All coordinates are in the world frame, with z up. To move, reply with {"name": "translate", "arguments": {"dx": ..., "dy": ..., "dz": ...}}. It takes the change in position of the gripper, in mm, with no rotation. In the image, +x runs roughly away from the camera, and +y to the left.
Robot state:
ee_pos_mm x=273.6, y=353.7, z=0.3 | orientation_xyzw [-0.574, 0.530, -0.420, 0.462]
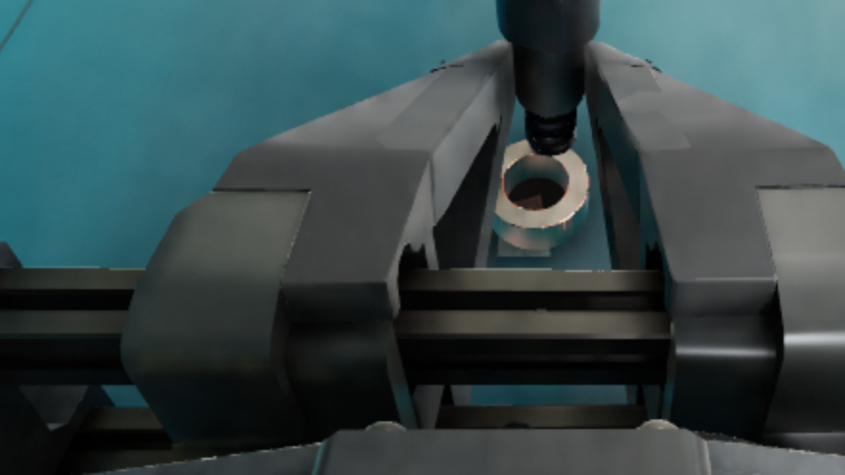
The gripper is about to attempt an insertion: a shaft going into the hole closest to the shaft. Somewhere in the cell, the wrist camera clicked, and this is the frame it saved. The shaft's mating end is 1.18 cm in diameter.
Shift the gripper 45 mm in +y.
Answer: {"name": "translate", "arguments": {"dx": 0.0, "dy": 45.0, "dz": 0.0}}
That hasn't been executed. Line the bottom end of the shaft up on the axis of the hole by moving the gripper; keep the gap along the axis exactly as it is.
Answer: {"name": "translate", "arguments": {"dx": -8.5, "dy": 2.9, "dz": 0.0}}
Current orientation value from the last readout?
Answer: [-0.574, 0.530, -0.420, 0.462]
